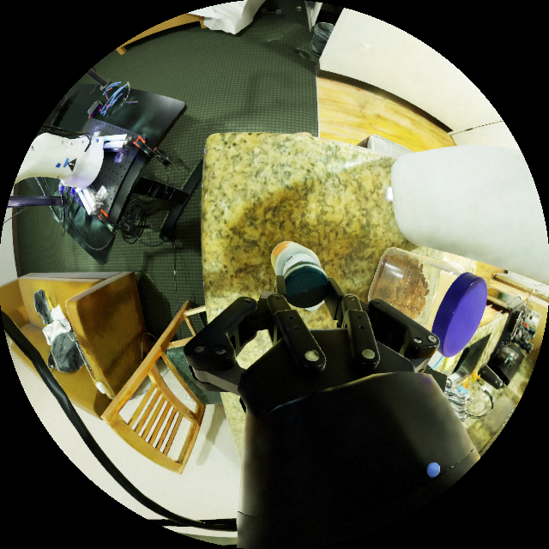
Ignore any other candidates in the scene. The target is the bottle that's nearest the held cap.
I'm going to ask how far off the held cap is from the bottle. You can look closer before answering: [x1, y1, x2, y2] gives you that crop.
[230, 220, 330, 320]
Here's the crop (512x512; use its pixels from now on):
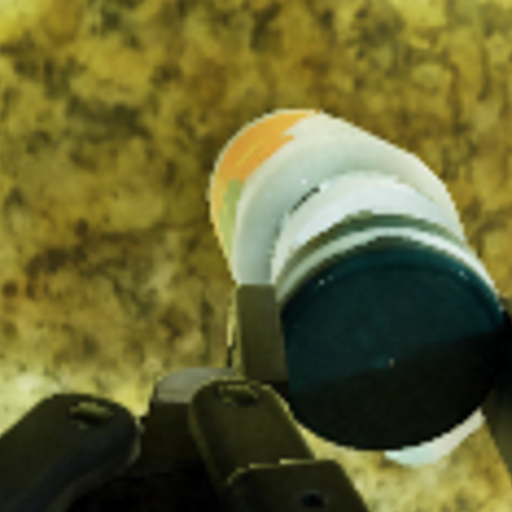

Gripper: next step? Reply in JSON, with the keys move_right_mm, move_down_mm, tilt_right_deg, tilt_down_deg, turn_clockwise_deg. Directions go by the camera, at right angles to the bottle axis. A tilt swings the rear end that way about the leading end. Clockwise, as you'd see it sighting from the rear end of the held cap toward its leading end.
{"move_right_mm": 3.6, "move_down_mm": -0.9, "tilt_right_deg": 5, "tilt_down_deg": -15, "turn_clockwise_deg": 0}

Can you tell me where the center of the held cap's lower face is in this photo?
(379,316)

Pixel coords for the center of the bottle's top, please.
(379,286)

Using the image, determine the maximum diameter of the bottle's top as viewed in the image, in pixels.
199 px

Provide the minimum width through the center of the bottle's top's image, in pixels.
184 px

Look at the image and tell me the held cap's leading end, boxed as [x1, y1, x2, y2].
[265, 212, 492, 407]

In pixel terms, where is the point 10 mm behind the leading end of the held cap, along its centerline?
(387,347)

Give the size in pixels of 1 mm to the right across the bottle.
5.1

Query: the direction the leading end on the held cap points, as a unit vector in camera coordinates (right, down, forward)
[0.01, -0.50, 0.87]

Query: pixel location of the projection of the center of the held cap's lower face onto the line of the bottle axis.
(400,310)

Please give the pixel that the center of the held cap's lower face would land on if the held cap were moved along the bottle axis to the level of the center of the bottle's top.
(360,291)
